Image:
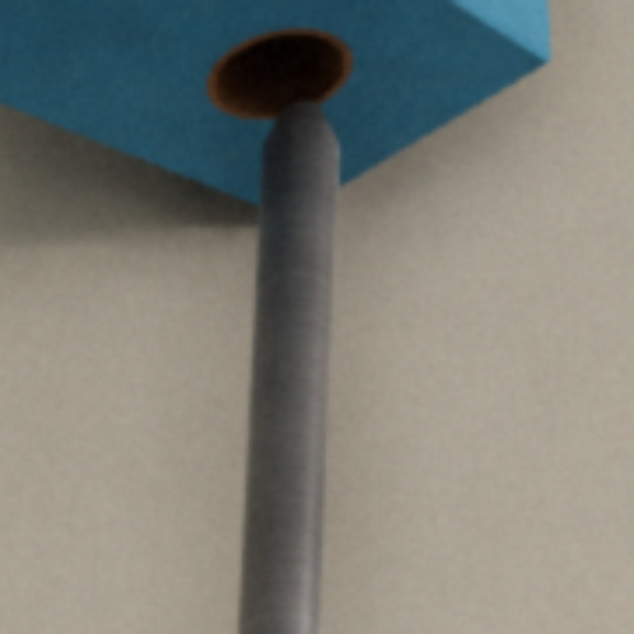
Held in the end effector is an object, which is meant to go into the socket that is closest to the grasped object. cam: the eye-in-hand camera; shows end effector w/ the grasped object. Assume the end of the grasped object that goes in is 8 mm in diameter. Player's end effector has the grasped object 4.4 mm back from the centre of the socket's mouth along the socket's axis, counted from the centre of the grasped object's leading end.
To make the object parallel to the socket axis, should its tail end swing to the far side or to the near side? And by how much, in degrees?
20 degrees to the far side

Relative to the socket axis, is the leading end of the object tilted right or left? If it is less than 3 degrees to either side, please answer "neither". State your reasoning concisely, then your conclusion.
Leading end at (302, 120)
50 mm back along its center line: (282, 555)
If it were straight, that would be at (350, 616)
The difference has a component of 59.3 px left
At about 9.79 px/mm, that's 59.3 / 9.79 = 6.1 mm
Its tail end leans asin(6.1 / 50) = 7° that way, so its leading end points right
Answer: right

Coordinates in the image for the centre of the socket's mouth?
(279, 76)

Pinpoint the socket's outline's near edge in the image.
(275, 36)

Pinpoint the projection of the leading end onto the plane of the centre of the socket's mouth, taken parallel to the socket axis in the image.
(297, 74)
